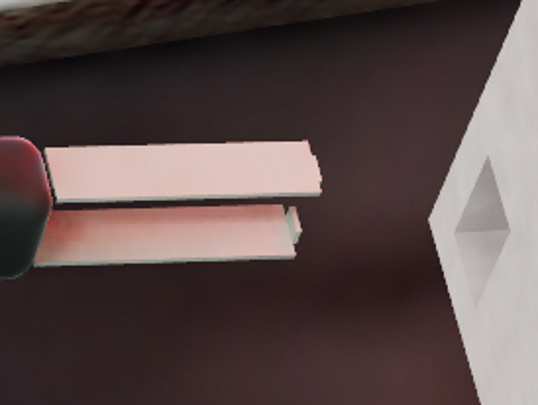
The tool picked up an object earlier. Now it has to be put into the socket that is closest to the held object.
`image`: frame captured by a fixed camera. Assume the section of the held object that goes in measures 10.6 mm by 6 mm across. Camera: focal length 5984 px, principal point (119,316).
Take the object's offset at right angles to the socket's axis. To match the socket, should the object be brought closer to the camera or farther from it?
Closer
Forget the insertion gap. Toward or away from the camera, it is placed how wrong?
Too far away from the camera
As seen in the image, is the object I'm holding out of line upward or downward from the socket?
upward
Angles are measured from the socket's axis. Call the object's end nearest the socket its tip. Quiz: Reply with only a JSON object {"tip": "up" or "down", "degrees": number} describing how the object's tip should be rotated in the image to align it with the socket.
{"tip": "up", "degrees": 2}
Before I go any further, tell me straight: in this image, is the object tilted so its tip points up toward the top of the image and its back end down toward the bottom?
No
